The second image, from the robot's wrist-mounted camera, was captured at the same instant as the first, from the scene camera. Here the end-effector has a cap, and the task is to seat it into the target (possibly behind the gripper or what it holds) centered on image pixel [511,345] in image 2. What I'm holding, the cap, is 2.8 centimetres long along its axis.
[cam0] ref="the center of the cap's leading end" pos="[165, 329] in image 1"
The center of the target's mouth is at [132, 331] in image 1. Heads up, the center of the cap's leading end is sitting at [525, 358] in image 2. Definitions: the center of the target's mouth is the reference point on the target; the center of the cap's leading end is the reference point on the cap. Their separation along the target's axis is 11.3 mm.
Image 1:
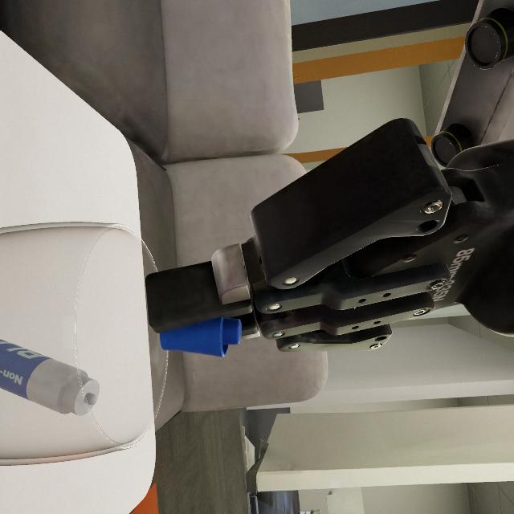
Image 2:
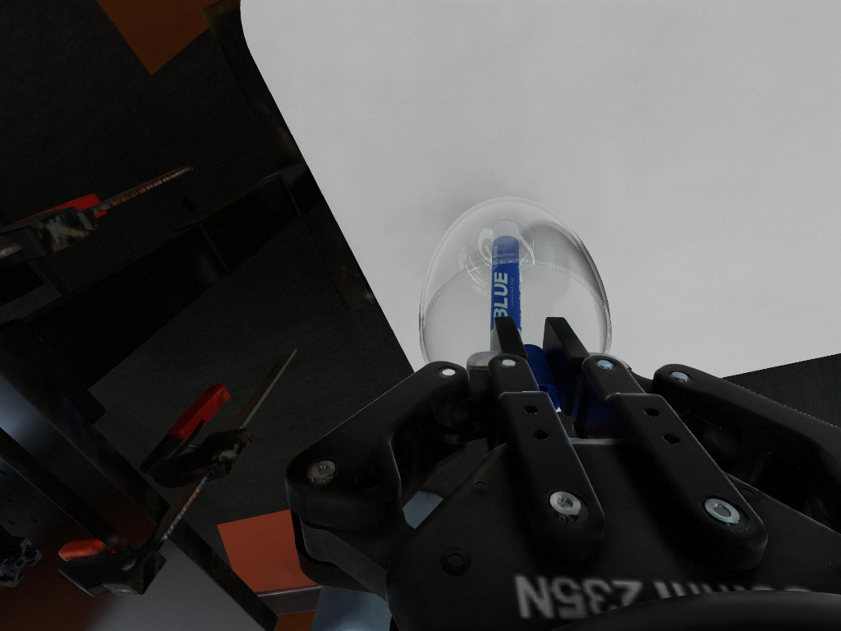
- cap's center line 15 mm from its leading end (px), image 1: [204, 330]
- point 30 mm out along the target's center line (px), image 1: [210, 325]
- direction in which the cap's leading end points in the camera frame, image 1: [-0.99, -0.02, 0.10]
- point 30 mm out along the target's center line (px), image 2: [515, 392]
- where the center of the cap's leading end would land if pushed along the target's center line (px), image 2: [523, 342]
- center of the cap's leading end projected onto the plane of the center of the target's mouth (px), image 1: [137, 331]

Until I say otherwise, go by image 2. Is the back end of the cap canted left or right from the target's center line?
right

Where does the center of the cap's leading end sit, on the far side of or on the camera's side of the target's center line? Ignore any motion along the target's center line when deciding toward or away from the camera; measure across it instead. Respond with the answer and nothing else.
camera's side

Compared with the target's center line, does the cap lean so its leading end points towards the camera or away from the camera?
towards

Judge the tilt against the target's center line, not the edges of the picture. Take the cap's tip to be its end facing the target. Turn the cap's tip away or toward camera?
away

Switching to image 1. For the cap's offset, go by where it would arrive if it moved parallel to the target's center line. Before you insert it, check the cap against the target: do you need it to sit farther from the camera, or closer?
Closer
